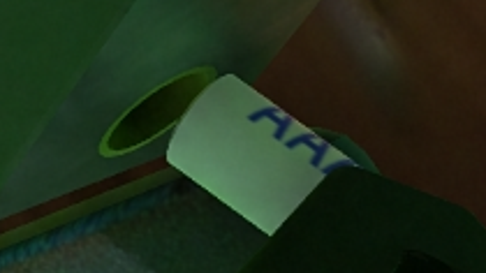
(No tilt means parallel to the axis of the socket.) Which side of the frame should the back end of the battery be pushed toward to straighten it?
Left
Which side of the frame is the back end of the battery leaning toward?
Right
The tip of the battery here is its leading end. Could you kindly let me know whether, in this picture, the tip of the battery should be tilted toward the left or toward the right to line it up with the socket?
The tip should be tilted toward the right.
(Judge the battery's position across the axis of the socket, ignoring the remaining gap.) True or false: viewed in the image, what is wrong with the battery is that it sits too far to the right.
True
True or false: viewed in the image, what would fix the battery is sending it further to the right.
False
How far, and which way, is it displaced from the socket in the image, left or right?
2.7 mm right
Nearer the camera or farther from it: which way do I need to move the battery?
Nearer the camera.
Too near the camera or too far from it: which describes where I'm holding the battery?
Too far from it.
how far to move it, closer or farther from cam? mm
closer, 1.7 mm
